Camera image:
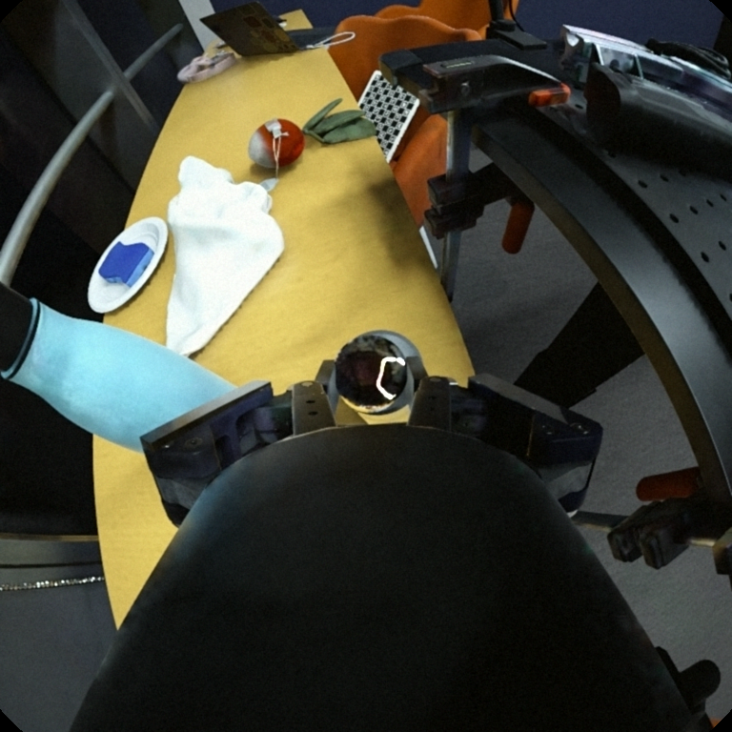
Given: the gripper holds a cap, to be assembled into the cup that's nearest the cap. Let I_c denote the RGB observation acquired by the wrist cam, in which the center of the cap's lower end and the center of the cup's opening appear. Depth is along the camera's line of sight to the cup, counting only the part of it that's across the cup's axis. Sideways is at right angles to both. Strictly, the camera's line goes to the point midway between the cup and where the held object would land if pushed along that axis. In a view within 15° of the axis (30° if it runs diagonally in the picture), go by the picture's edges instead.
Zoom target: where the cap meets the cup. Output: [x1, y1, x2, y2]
[270, 280, 480, 490]
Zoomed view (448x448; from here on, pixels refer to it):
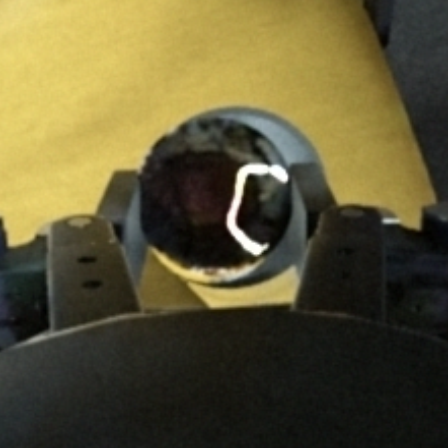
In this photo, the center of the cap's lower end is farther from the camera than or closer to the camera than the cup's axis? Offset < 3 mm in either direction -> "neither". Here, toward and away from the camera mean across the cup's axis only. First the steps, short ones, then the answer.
Leading end at (211, 212), cup at (231, 194)
Gap along the axis ≈ 19.3 mm
Pushed straight in, it lands at (222, 232)
Its miss has a component of 30.0 px closer to the camera
Scale that way ≈ 3.19 px/mm
Offset = 30.0 / 3.19 = 9.4 mm
So: closer
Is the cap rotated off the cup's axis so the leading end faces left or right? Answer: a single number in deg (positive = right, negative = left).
-6
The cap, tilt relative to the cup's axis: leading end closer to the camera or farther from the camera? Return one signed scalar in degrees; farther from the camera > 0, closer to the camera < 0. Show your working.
Leading end at (211, 212)
30 mm back along its center line: (215, 195)
If it were straight, that would be at (190, 173)
The difference has a component of 28.7 px closer to the camera
At about 4.03 px/mm, that's 28.7 / 4.03 = 7.1 mm
Its upper end leans asin(7.1 / 30) = 14° that way, so its leading end points farther from the camera
So: +14
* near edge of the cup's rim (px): (267, 271)
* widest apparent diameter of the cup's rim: 172 px
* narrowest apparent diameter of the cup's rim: 161 px
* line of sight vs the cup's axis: 21 deg
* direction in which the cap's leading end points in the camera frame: [-0.02, 0.17, 0.99]
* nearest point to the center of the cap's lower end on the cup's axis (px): (221, 172)
